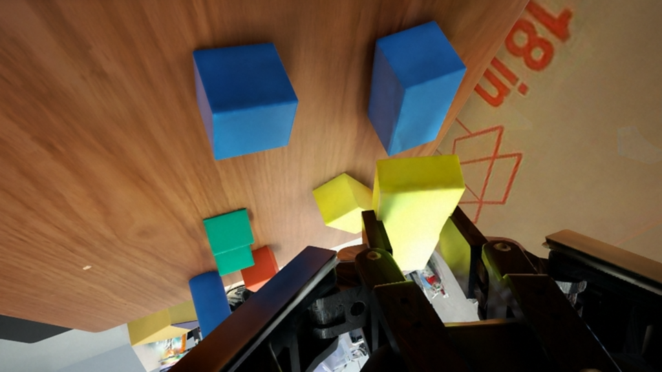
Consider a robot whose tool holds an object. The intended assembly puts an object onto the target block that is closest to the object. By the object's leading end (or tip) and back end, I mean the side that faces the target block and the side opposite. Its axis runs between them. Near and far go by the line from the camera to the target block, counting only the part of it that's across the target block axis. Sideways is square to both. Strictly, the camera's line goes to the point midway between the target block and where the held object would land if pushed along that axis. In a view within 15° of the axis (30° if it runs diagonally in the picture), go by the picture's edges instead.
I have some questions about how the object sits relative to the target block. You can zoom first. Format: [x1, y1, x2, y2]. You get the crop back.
[250, 0, 560, 310]
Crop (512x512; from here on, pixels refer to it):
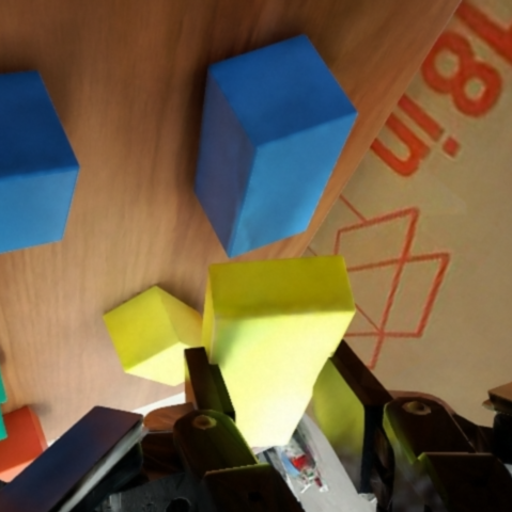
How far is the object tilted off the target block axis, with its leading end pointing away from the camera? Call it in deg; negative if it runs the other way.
12.9
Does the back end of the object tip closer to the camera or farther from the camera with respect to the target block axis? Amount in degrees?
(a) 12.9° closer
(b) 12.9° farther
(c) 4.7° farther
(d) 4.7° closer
a
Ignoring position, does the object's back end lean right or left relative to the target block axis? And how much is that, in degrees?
Left, 14.6°
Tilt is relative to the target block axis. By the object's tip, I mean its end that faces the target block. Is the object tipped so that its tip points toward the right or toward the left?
Its tip points toward the right.
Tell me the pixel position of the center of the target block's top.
[285, 196]
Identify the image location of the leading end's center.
[252, 347]
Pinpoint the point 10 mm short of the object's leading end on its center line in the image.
[257, 381]
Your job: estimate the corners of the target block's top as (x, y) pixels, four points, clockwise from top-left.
[255, 148], [362, 111], [306, 231], [227, 260]
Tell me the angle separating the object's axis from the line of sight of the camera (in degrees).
65.2°
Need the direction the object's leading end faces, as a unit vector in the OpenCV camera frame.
[-0.06, -0.87, 0.49]
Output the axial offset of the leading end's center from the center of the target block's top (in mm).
36 mm
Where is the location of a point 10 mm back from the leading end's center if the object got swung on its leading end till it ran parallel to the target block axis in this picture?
[268, 380]
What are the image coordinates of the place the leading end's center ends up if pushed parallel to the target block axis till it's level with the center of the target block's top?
[200, 242]
